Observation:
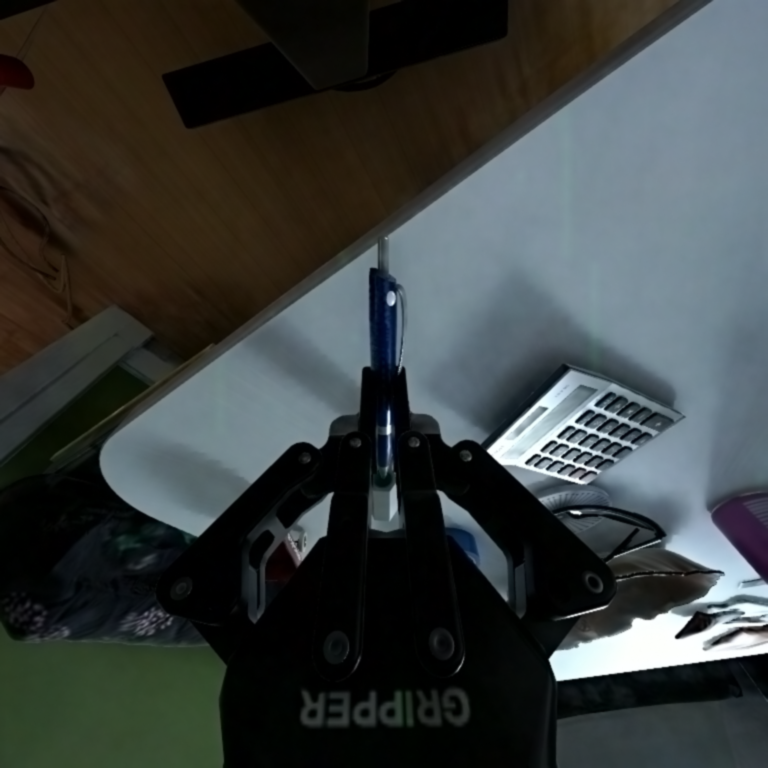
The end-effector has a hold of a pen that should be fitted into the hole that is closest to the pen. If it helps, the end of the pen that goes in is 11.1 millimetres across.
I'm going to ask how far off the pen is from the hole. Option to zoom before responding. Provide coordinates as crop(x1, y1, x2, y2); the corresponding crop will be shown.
crop(330, 420, 430, 520)
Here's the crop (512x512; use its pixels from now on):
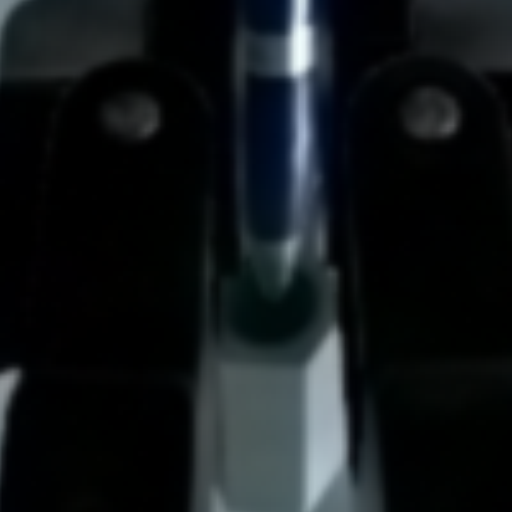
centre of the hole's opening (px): x=268, y=300
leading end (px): x=273, y=292
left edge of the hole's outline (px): x=220, y=301
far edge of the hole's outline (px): x=267, y=260
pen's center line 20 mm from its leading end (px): x=273, y=189
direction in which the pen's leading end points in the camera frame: [0.00, 0.78, 0.62]
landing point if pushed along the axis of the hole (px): x=273, y=304
